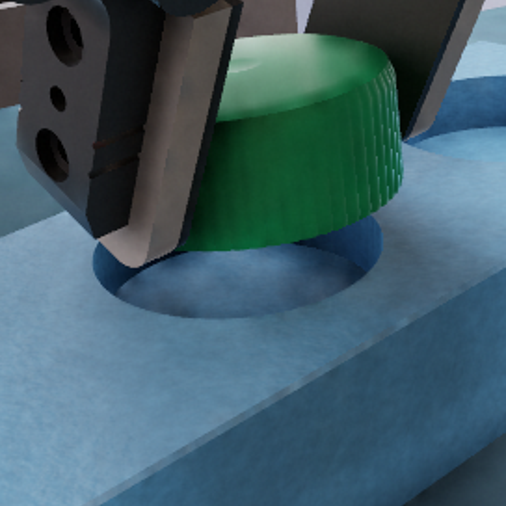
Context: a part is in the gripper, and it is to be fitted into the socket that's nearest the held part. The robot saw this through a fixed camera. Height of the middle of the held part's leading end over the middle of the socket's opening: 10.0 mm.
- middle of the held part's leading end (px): [250, 189]
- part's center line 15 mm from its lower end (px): [237, 86]
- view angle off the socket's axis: 63 degrees
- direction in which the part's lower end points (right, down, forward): [0.16, 0.91, 0.39]
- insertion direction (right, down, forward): [0.12, 0.89, 0.45]
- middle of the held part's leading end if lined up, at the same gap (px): [229, 182]
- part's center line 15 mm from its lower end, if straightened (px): [242, 87]
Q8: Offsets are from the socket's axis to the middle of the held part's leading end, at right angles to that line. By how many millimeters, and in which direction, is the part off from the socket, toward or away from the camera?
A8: 3.2 mm toward the camera
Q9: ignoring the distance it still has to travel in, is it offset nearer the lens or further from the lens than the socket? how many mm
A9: nearer the lens, 3.2 mm
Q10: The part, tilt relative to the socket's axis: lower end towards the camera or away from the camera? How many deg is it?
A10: towards, 3 degrees
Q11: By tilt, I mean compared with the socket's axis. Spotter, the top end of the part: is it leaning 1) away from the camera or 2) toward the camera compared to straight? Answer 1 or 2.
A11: 1
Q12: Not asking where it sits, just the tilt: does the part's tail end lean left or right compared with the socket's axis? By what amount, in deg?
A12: left, 2 degrees
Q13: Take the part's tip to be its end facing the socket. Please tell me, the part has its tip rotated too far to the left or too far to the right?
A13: Too far to the right.
